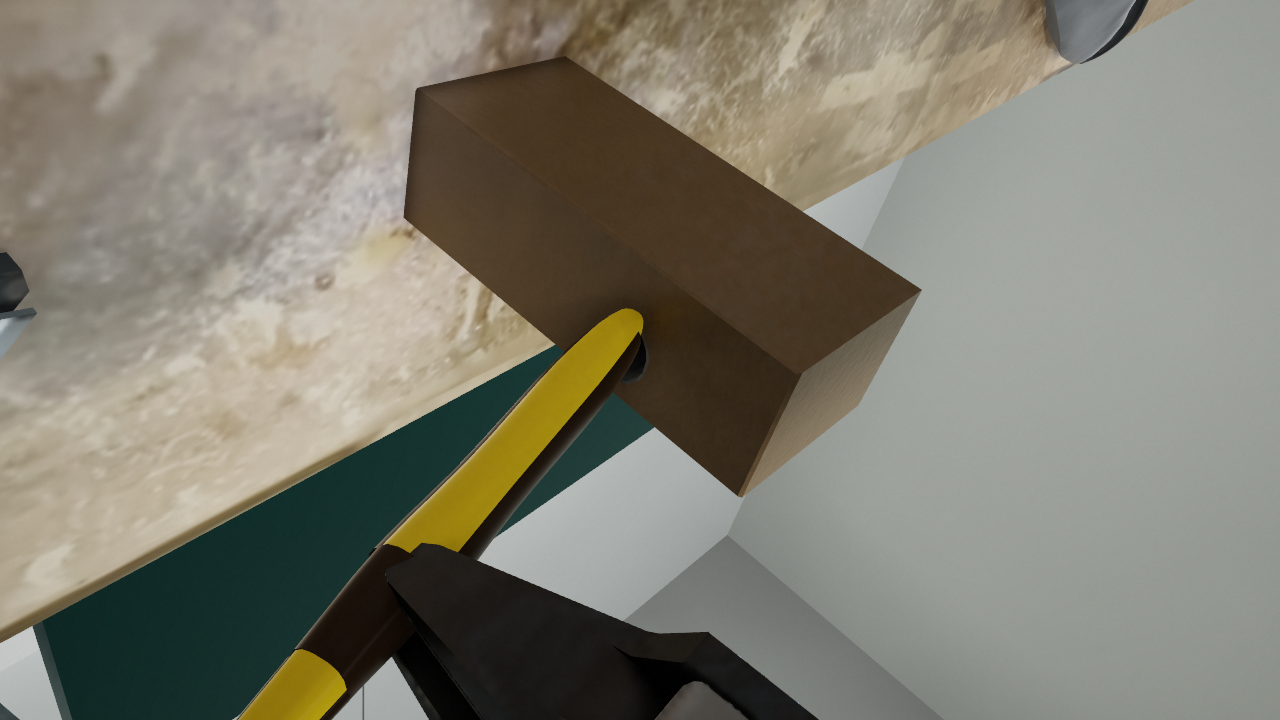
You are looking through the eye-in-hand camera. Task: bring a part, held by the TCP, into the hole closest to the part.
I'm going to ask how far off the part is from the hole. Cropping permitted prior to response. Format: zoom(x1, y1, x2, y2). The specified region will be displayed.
zoom(430, 130, 760, 460)
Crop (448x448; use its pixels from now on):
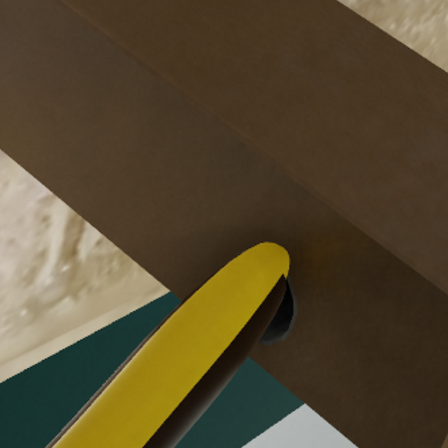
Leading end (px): (277, 258)
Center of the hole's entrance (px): (260, 297)
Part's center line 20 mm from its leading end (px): (203, 342)
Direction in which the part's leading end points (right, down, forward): [0.42, -0.51, 0.75]
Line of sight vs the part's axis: 39°
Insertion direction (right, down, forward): [0.65, -0.37, 0.66]
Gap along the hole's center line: 2 mm
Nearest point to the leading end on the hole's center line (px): (249, 303)
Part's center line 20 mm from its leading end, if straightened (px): (163, 317)
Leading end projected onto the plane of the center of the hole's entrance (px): (288, 253)
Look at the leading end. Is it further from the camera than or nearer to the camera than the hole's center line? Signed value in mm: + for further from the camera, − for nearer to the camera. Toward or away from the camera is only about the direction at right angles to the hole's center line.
-9
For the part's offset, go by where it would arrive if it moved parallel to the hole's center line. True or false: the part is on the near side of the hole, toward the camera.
True
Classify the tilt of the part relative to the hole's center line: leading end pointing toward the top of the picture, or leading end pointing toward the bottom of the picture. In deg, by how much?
14° up
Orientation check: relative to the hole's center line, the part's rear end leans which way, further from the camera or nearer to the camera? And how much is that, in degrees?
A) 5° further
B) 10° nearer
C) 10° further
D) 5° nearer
B
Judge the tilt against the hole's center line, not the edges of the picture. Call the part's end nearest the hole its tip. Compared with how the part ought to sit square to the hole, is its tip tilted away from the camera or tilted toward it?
Away from the camera
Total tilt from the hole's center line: 17°
